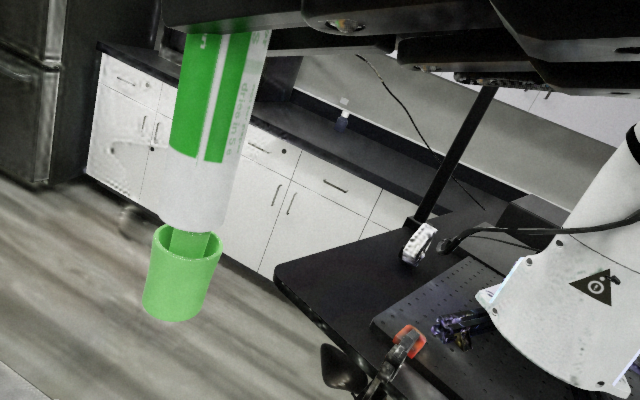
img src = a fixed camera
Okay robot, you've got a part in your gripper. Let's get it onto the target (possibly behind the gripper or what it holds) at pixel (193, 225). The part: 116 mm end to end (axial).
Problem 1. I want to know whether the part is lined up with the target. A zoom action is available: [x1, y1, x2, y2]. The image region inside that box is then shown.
[130, 110, 300, 280]
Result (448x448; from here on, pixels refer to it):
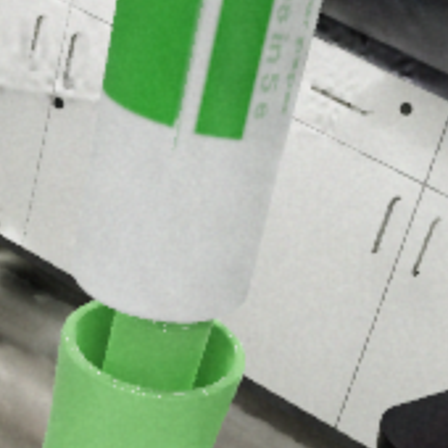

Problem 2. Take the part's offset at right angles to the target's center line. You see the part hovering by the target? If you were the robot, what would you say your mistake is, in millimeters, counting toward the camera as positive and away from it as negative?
+2 mm

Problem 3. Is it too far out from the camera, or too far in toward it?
Too far in toward the camera, 2 mm.

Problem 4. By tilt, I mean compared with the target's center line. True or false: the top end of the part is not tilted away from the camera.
False

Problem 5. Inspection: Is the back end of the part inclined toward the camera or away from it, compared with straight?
The back end is inclined 2° away from the camera.

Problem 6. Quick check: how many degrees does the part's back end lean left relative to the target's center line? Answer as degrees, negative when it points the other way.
+3

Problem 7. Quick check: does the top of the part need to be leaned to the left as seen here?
No.
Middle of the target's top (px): (168, 304)
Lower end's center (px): (161, 282)
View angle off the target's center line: 59°
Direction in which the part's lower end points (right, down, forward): [-0.30, 0.89, 0.34]
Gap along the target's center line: 3 mm
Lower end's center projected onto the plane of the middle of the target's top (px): (154, 309)
